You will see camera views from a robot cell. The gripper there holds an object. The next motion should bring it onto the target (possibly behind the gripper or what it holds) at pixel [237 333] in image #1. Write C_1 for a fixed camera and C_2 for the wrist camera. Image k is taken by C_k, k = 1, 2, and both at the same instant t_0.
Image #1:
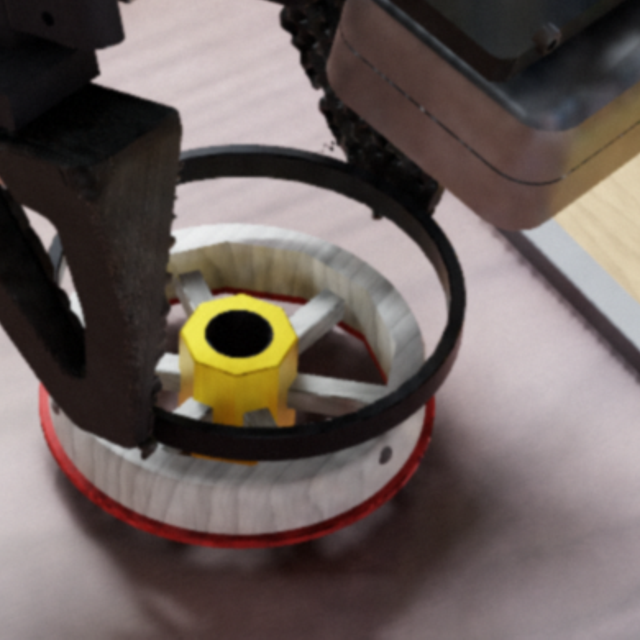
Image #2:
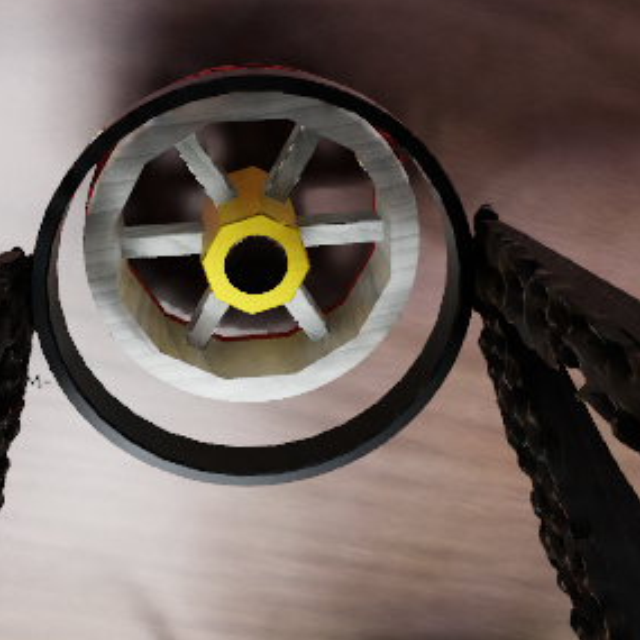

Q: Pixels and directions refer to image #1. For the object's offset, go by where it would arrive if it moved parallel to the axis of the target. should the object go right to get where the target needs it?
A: no
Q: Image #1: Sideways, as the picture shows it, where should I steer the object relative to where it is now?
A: Further left
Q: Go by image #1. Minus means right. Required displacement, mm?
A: 2 mm
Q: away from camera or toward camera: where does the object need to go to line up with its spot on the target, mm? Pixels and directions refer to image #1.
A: away from camera, 1 mm
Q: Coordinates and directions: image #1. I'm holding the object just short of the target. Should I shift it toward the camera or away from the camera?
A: I should shift it away from the camera.
